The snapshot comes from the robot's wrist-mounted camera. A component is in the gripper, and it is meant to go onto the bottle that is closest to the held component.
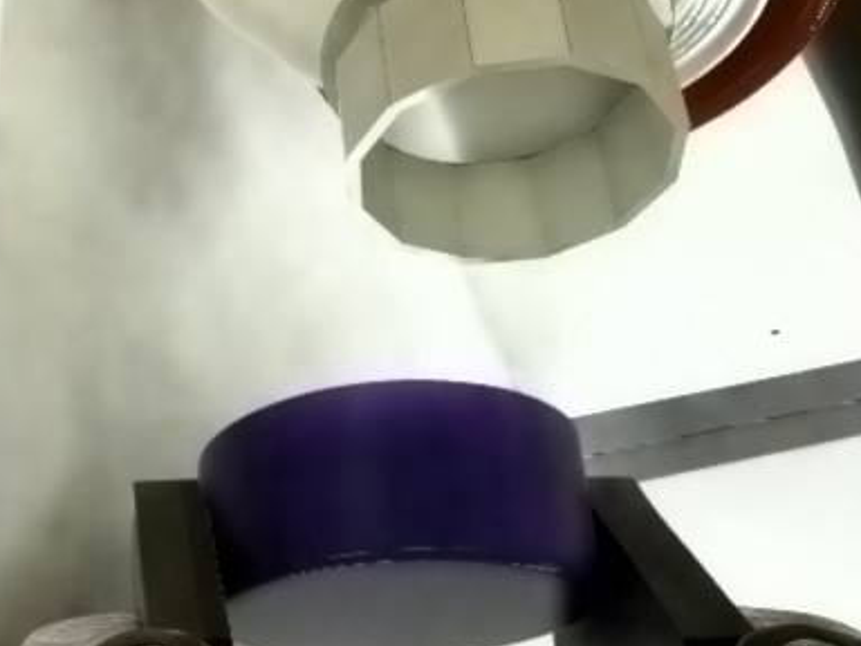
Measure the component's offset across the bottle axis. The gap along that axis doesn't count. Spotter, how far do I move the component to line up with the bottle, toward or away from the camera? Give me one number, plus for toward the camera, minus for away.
+10.9 mm

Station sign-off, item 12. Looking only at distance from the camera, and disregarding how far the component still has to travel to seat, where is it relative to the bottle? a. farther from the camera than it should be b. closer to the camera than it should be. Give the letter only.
a

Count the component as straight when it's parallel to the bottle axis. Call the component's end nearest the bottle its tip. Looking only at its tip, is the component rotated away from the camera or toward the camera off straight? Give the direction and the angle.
Toward the camera, 7°

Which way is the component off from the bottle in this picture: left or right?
left

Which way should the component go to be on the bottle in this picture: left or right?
right

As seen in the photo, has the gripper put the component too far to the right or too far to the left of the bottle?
It has put it too far to the left.
